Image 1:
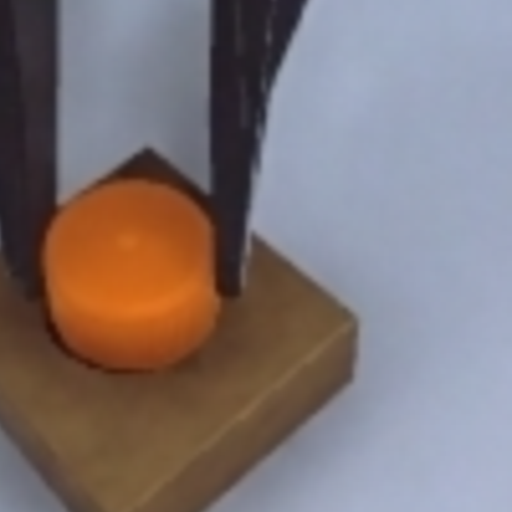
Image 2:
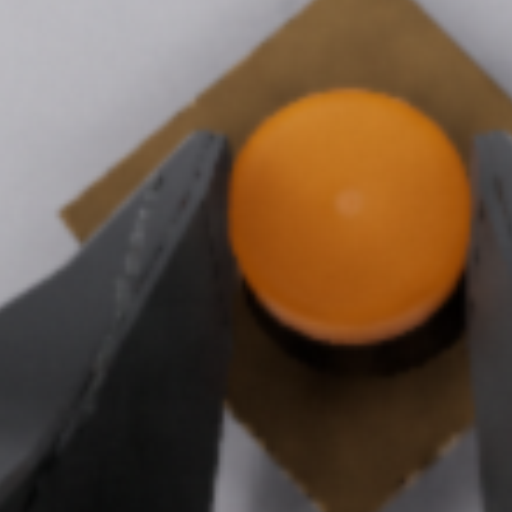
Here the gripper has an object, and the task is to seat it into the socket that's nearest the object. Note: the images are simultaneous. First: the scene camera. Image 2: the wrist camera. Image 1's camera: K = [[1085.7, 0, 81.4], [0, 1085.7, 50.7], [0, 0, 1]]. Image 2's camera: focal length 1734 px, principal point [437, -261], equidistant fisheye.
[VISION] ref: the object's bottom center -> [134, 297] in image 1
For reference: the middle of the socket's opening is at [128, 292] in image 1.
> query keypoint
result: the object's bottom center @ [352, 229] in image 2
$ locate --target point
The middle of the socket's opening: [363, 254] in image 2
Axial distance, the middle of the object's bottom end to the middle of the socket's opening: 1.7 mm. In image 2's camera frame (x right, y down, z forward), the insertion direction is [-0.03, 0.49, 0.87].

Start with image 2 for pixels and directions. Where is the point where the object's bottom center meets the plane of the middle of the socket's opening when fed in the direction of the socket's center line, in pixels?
[352, 234]

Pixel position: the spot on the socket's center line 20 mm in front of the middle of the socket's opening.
[361, 202]

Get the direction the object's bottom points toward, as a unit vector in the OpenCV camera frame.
[-0.01, 0.47, 0.88]

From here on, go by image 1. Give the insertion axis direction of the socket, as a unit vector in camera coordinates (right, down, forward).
[0.12, 0.73, 0.67]

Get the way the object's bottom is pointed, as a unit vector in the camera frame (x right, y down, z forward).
[0.10, 0.74, 0.66]

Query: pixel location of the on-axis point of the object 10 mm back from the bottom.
[129, 247]

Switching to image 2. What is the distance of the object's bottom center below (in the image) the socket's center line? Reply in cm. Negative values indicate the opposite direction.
-0.19

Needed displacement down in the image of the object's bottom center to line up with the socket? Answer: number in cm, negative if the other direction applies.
0.19

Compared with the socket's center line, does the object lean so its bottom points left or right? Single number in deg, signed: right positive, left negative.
1

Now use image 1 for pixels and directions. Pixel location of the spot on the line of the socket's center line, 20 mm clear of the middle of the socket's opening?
[113, 190]

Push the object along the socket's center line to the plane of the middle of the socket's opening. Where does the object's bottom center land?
[136, 305]

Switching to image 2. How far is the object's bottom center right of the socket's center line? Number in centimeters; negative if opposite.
-0.10

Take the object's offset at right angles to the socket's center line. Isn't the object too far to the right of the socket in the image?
No

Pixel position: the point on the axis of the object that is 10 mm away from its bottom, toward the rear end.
[348, 205]

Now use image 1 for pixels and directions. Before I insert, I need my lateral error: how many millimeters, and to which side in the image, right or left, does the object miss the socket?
0.7 mm, right
